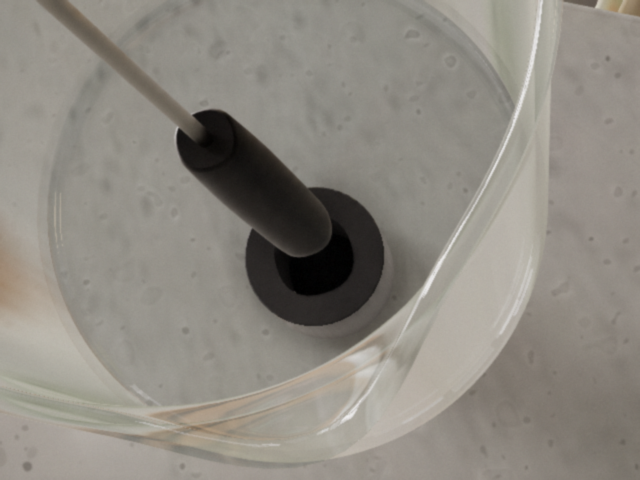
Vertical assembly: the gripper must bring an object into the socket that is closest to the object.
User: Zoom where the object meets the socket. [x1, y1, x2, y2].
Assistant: [210, 150, 380, 320]
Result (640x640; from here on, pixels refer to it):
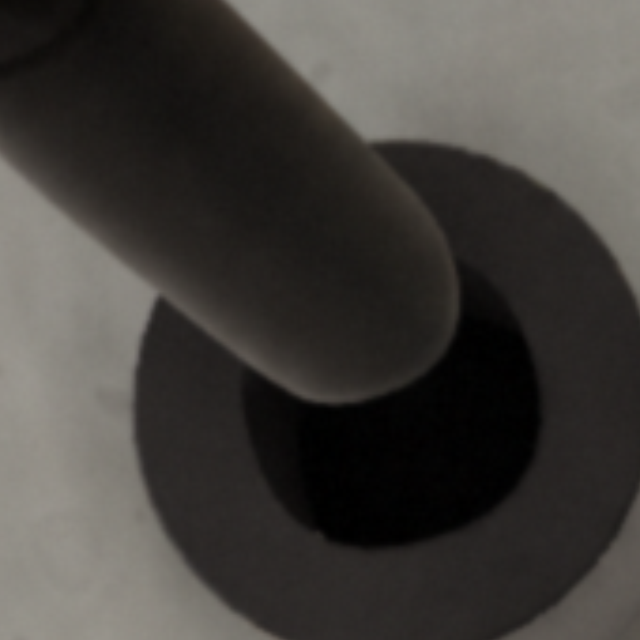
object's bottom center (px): (356, 299)
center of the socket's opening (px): (390, 398)
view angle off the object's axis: 17°
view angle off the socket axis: 10°
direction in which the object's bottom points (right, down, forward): [0.21, 0.19, 0.96]
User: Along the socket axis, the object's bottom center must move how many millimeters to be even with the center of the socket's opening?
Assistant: Unclear from nearly end-on: probably 0 to 31 mm. A look from the side would settle it.
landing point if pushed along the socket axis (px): (391, 343)
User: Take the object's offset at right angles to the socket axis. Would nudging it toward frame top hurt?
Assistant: Yes
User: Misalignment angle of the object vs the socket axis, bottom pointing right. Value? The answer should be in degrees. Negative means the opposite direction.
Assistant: 6
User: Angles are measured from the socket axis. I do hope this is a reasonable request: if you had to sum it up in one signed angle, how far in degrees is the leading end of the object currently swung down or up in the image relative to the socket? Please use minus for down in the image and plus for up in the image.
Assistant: -3°
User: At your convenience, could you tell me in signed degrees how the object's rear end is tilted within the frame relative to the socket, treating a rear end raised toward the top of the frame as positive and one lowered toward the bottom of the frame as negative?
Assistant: +3°
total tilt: 7°
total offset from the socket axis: 3 mm
